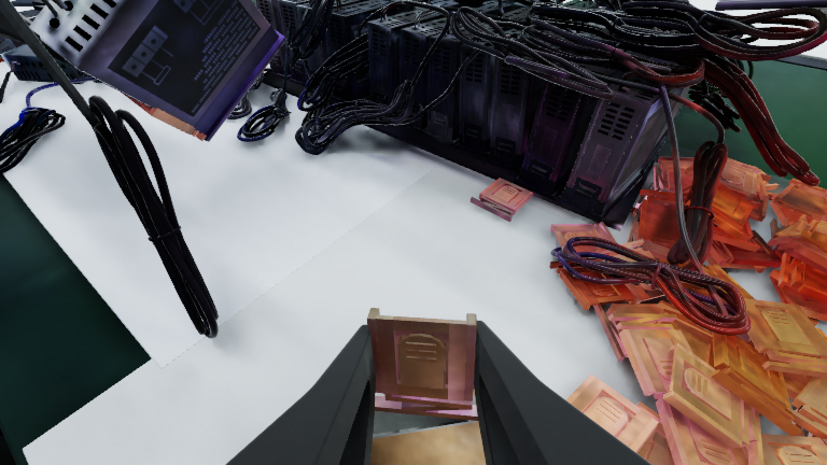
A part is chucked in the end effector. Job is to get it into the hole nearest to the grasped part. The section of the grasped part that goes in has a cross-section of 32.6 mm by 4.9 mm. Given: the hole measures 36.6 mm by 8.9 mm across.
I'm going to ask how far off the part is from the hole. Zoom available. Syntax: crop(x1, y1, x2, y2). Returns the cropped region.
crop(290, 235, 520, 465)
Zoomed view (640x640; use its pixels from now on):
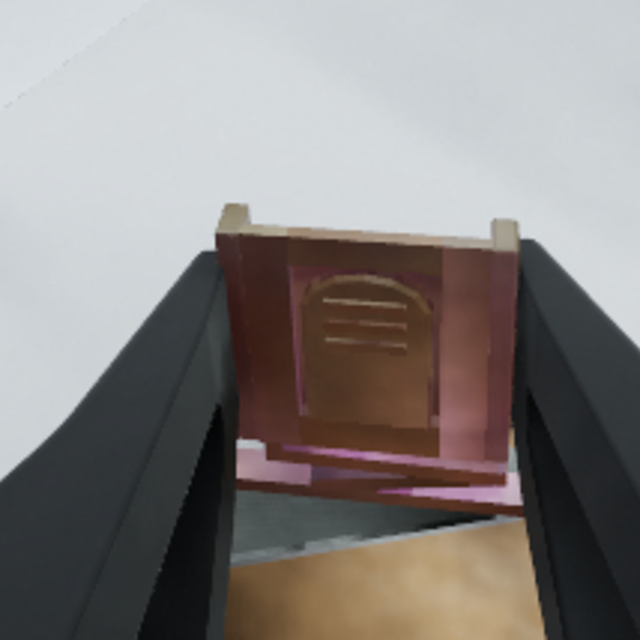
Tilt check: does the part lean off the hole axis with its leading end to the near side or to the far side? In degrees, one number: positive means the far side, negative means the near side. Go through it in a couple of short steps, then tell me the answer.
Leading end at (373, 487)
30 mm back along its center line: (367, 275)
If it were straight, that would be at (366, 275)
The difference has a component of 0.2 px to the near side
At about 7.01 px/mm, that's 0.2 / 7.01 = 0.0 mm
Its tail end leans asin(0.0 / 30) = 0° that way
Final answer: 0
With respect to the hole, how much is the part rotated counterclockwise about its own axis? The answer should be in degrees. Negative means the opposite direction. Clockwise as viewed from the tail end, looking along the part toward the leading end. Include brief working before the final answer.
Across its leading end, its midline runs from (229, 473) to (523, 501)
Matched to the hole, that would run from (225, 509) to (516, 465)
So it's rolled about 16° clockwise
Final answer: -16
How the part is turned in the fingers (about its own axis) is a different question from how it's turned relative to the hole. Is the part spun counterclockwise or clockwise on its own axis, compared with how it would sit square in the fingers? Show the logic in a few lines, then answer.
Across its leading end, its midline runs from (229, 473) to (523, 501)
Square in the fingers, that would run from (226, 491) to (521, 482)
So it's rolled about 8° clockwise
Final answer: Clockwise
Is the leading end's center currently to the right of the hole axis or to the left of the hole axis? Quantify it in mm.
2.9 mm right
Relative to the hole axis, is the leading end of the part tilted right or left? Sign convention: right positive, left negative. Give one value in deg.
0
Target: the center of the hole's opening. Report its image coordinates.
(348, 506)
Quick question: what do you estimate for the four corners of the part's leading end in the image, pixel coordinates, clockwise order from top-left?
(233, 458), (523, 485), (523, 518), (225, 489)
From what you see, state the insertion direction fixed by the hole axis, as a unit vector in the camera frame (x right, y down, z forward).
[0.04, 0.90, 0.44]
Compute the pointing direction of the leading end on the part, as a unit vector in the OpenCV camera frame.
[0.03, 0.90, 0.44]
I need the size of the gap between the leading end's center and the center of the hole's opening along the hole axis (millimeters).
3.2
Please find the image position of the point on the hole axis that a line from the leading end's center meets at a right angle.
(347, 486)
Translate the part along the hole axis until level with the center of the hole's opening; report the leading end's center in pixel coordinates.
(374, 507)
